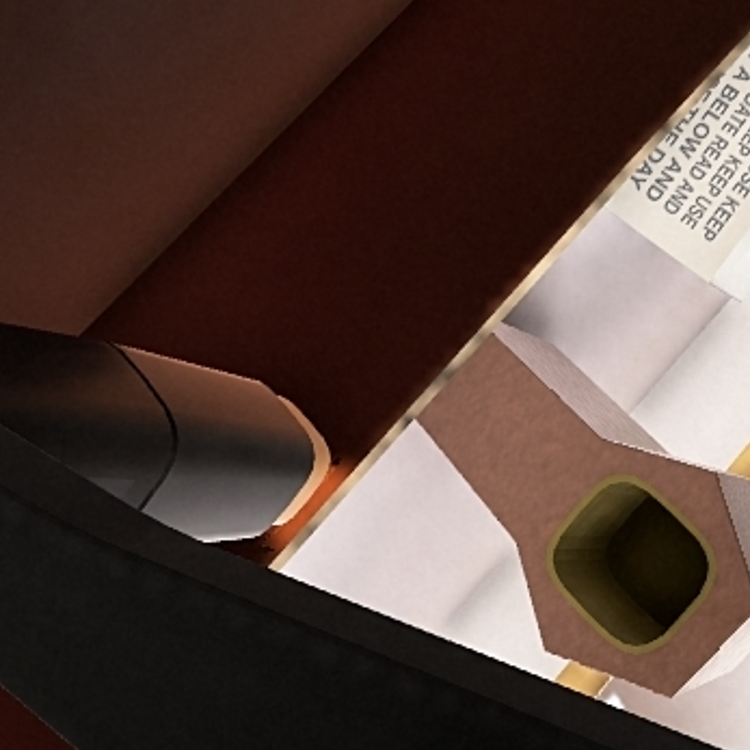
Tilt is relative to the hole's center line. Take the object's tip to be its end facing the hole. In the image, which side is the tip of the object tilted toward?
Right

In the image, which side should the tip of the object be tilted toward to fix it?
Left

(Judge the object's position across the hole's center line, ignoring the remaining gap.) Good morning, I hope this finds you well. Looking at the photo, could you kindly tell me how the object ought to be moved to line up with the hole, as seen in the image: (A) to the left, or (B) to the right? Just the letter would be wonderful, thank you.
B

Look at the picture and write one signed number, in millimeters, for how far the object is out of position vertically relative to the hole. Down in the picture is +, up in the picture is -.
-10.7 mm

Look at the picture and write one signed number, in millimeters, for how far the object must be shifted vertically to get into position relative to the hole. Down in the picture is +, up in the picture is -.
+10.7 mm
